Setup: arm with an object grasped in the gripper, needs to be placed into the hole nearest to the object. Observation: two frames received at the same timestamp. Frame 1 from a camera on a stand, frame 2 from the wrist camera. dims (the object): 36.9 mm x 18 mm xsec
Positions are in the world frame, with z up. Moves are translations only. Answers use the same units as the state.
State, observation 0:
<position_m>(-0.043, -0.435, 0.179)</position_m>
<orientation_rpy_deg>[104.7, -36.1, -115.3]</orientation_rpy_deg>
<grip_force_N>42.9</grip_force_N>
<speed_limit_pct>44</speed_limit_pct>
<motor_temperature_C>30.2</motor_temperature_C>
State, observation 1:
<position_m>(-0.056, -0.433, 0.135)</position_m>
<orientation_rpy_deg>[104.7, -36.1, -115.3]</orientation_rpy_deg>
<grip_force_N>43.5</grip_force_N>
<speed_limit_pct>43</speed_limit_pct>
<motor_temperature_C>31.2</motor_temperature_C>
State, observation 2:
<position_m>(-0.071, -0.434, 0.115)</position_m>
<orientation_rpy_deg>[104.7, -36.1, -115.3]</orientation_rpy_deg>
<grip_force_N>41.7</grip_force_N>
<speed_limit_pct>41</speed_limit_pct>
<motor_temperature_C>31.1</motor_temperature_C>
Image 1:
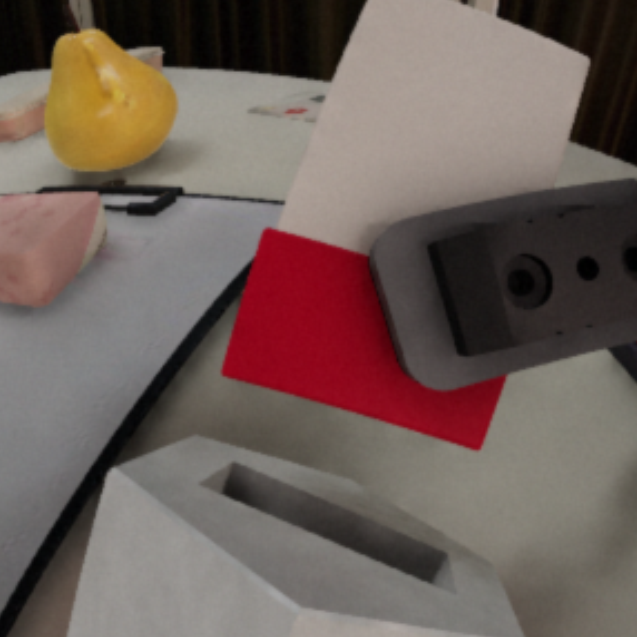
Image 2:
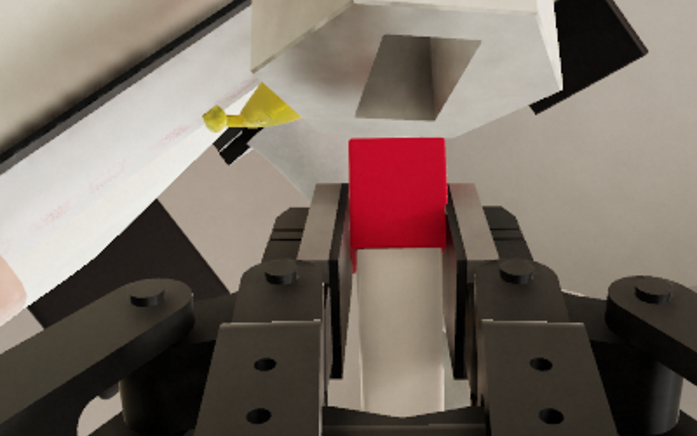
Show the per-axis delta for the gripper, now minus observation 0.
(-0.028, 0.001, -0.064)
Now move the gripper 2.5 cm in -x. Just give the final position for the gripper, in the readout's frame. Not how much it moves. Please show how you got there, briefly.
Now at (-0.071, -0.434, 0.115)
Move by (-0.025, 0.000, 0.000)
x: -0.071 - 0.025 = -0.096
y: -0.434 + 0.000 = -0.434
z: 0.115 + 0.000 = 0.115
Answer: (-0.096, -0.434, 0.115)
